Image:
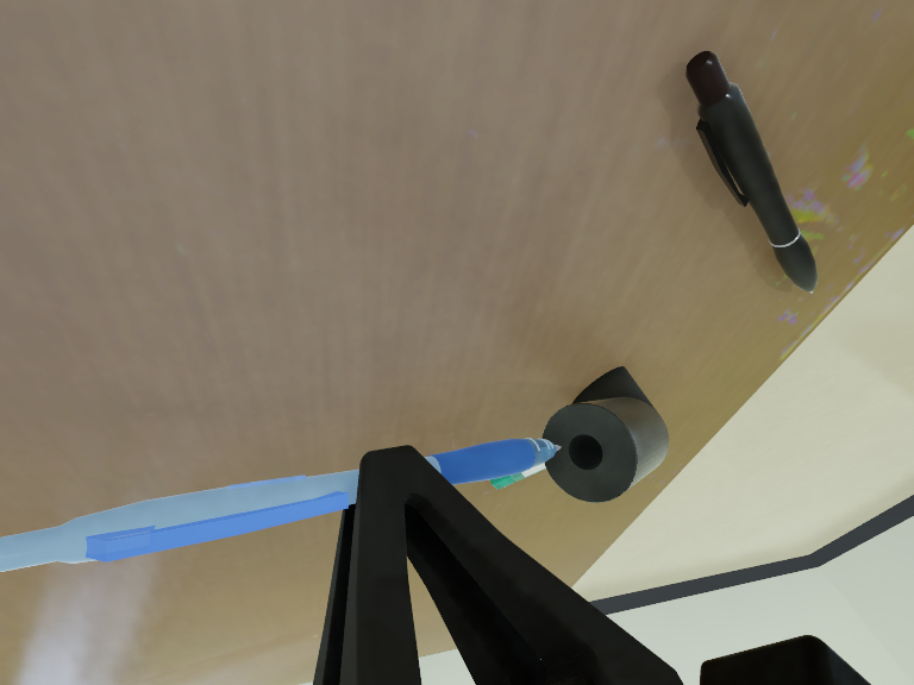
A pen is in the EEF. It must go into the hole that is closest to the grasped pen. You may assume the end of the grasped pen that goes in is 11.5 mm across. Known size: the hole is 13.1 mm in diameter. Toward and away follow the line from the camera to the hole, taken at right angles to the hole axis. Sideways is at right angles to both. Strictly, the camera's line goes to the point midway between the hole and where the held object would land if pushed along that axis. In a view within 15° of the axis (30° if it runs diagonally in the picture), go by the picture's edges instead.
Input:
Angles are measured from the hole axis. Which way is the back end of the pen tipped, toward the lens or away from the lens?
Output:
Away from the lens
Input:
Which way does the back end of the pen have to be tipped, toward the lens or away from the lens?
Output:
Toward the lens
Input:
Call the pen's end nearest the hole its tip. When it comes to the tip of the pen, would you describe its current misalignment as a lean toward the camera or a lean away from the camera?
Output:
Toward
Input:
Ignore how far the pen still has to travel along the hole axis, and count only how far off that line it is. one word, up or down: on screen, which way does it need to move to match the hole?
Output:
down
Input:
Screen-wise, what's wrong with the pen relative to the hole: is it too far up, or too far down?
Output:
It's too far up on the screen.
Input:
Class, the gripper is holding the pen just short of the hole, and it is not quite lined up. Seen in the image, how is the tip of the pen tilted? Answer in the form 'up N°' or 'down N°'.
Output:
down 5°
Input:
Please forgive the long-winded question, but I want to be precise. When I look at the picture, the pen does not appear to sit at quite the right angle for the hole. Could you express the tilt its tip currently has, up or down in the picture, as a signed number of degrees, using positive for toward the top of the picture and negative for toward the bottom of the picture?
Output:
-5°
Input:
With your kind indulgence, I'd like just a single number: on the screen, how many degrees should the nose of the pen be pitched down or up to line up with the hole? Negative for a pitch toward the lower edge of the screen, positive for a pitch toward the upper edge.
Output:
+5°
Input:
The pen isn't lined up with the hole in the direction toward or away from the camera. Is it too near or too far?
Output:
Too far
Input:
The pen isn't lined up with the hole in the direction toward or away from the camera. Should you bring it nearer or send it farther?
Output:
Nearer
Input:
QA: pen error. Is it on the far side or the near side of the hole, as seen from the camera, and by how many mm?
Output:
Far side, 4 mm
